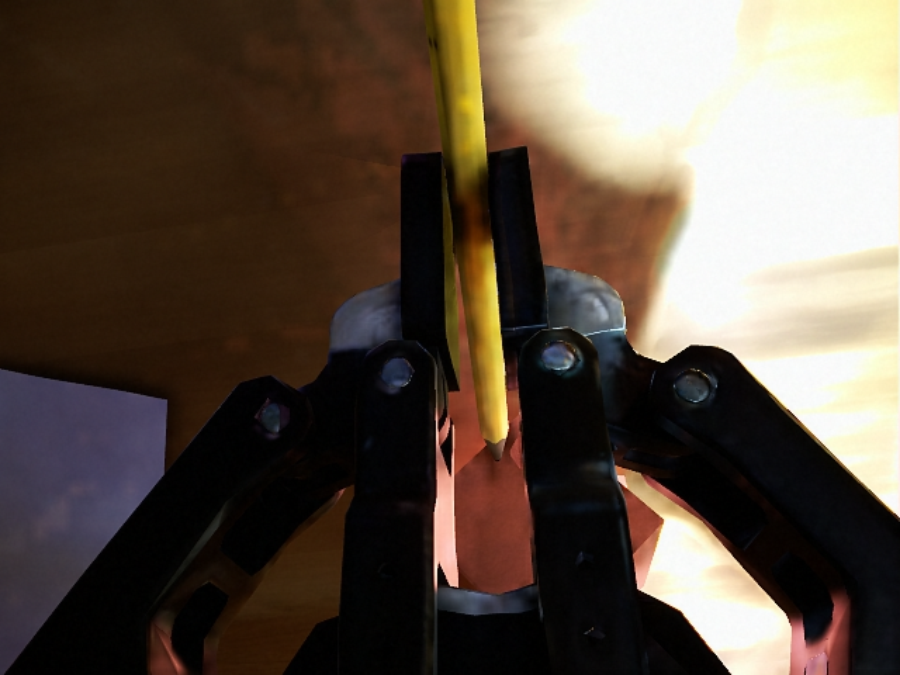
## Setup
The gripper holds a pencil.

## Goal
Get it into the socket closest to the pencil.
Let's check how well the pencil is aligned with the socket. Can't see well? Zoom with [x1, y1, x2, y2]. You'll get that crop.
[390, 380, 570, 560]
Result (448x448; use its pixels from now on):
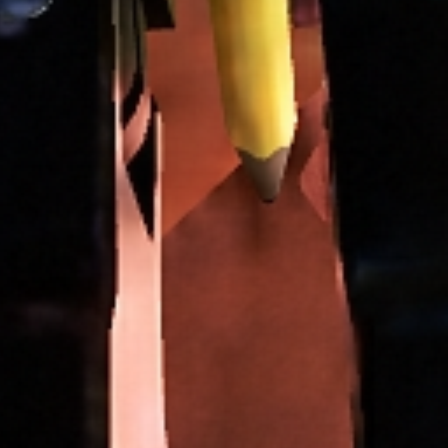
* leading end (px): [268, 198]
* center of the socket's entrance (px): [352, 178]
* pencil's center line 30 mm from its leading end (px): [253, 57]
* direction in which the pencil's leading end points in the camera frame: [0.10, 0.59, 0.80]
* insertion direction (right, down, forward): [0.11, 0.53, 0.84]
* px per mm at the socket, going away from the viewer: 8.2
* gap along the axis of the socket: 1.2 mm
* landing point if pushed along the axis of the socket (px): [269, 202]
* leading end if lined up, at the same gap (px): [352, 174]

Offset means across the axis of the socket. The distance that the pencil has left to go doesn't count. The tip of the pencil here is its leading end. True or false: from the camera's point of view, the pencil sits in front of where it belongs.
True

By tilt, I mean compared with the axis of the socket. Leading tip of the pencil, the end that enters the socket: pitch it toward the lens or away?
Away

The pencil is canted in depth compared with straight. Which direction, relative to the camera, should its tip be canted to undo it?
Away from the camera

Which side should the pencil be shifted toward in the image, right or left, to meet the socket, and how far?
Right, 9.6 mm

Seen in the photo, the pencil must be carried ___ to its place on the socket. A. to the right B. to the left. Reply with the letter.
A
